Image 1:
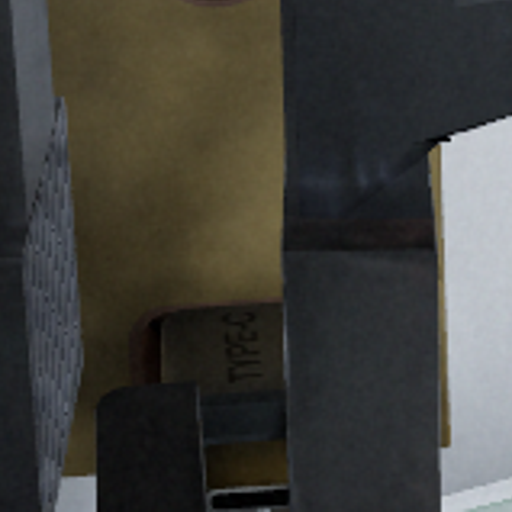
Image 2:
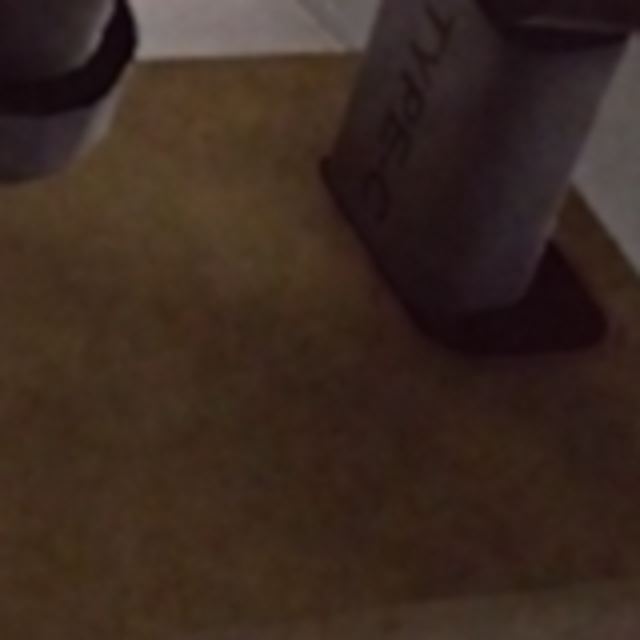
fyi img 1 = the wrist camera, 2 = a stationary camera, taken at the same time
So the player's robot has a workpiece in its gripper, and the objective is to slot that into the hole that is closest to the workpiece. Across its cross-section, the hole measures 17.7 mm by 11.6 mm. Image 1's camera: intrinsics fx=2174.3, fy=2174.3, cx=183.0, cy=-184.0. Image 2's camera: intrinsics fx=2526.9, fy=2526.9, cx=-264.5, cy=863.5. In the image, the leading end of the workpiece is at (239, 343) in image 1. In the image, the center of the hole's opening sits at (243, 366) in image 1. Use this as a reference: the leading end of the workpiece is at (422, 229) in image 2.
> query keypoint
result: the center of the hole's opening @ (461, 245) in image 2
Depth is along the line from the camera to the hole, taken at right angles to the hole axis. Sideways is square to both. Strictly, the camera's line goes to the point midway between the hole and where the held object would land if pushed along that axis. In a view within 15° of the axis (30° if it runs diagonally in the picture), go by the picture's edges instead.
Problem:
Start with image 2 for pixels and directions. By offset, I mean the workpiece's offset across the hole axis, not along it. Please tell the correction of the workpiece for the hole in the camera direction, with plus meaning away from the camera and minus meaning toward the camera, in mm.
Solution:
+2.3 mm
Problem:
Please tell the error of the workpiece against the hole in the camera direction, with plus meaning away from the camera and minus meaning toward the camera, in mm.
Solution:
-2.3 mm
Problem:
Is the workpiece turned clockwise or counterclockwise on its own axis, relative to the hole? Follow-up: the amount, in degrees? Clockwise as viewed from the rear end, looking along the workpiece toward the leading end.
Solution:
0.2° clockwise
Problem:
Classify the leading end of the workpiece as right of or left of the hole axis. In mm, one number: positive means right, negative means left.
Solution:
-2.2
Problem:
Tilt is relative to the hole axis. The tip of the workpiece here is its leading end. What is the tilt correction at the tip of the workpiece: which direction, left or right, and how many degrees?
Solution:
Left, 3.6°
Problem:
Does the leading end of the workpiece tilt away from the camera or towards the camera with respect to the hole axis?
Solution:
Away
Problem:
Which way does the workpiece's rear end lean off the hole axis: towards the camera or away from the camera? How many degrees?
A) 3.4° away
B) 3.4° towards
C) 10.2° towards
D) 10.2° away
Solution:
B
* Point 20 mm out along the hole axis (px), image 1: (259, 503)
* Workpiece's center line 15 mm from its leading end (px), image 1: (249, 428)
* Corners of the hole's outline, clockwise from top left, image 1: (137, 314), (342, 298), (348, 416), (146, 432)
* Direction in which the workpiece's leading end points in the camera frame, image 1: [-0.03, -0.21, 0.98]
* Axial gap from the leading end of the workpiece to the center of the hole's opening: 1.6 mm
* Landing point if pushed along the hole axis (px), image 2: (412, 252)
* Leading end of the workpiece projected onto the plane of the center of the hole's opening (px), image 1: (238, 333)
